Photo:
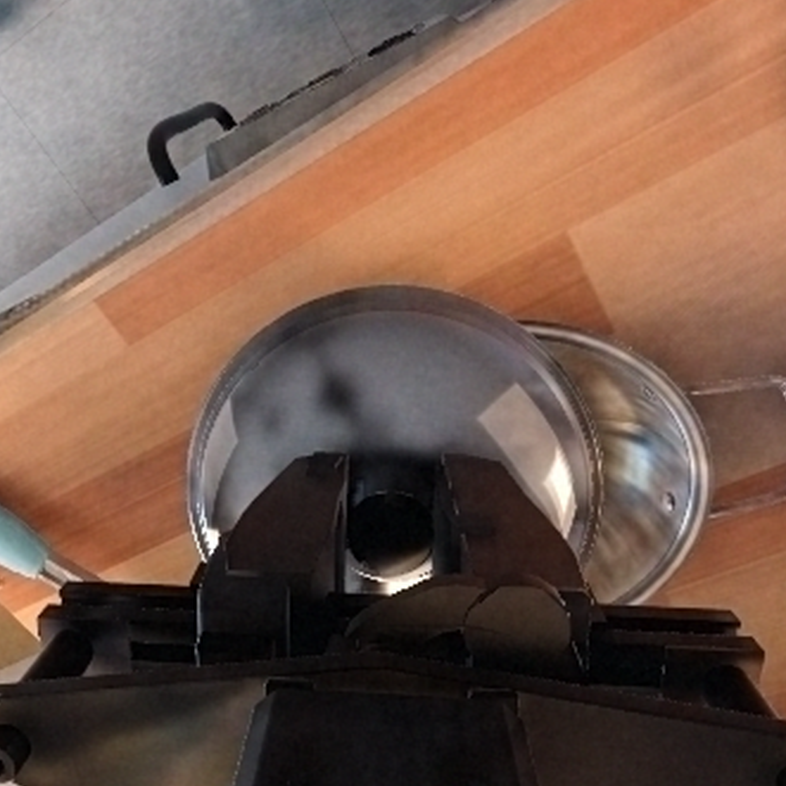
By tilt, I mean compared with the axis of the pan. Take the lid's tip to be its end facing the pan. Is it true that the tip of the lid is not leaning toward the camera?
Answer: Yes
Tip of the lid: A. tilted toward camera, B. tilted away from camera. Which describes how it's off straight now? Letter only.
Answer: B
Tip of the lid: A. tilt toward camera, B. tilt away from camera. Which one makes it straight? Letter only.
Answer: A
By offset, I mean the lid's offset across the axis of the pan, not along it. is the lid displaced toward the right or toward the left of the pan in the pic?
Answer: toward the left
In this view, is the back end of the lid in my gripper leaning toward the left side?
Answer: No
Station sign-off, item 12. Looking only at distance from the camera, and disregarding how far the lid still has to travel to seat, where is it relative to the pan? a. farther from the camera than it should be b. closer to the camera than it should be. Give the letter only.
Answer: b
